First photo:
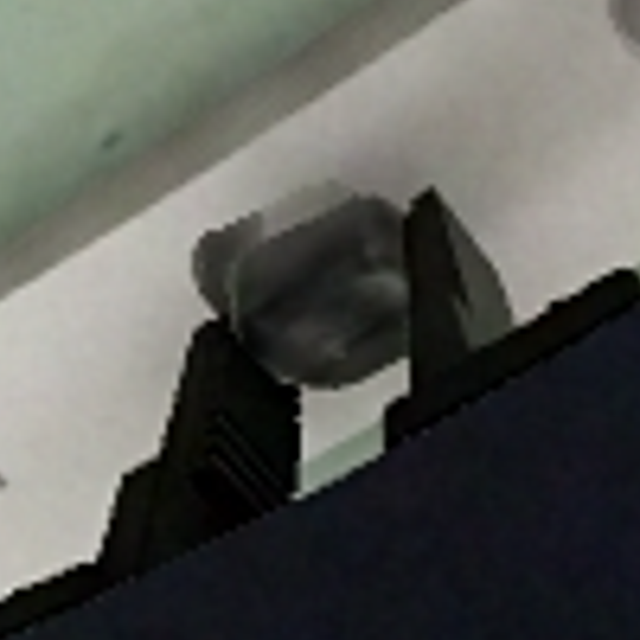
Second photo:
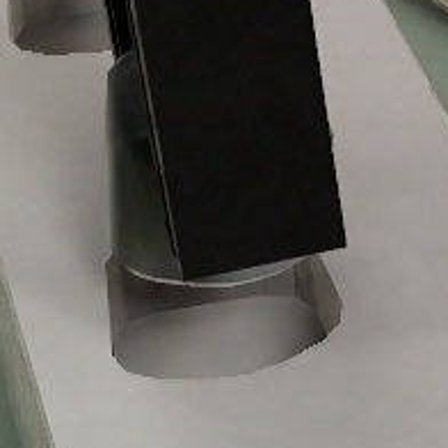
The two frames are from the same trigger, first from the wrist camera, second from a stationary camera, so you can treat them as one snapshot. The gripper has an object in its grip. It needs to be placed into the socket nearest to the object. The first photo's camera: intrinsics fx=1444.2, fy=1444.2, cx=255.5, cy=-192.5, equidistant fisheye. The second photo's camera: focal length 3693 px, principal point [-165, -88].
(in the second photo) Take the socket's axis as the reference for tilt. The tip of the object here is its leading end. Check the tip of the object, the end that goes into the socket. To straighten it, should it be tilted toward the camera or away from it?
Away from it
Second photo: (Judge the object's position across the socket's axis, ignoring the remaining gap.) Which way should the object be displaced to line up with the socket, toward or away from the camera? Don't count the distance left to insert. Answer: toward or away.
toward
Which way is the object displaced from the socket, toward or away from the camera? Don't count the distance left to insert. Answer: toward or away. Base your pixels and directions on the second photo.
away
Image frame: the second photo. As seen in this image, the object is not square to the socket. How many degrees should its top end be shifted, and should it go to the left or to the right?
8 degrees, to the left
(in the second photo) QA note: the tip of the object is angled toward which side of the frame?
Left
